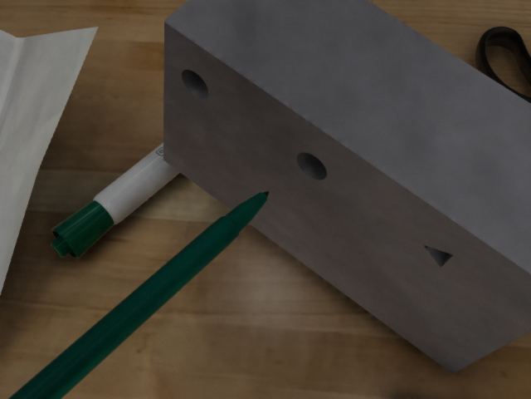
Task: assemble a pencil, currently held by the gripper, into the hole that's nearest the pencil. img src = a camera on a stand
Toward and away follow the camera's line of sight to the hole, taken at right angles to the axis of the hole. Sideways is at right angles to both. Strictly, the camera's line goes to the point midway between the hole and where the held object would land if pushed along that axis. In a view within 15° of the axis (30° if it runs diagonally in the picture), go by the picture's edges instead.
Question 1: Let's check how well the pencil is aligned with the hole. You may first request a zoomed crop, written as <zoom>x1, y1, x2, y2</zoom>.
<zoom>180, 90, 370, 280</zoom>
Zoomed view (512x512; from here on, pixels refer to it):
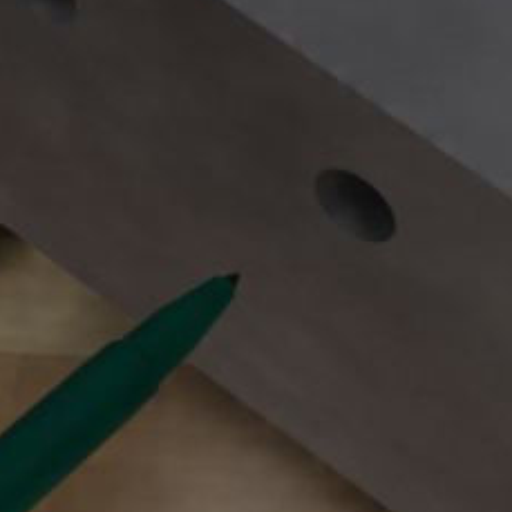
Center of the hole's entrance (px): x=354, y=206
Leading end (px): x=238, y=274
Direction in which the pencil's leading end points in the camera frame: [0.58, -0.52, 0.63]
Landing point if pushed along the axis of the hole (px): x=318, y=183
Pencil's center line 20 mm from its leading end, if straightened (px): x=139, y=387
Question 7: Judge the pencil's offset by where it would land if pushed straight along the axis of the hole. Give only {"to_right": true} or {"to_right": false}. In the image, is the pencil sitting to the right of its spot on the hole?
{"to_right": false}
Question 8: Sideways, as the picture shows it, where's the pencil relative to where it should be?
Too far left
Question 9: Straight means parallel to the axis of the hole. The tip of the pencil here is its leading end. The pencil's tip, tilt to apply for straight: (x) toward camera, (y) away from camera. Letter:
x
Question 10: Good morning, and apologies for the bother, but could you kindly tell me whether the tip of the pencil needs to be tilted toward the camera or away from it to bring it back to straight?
Toward
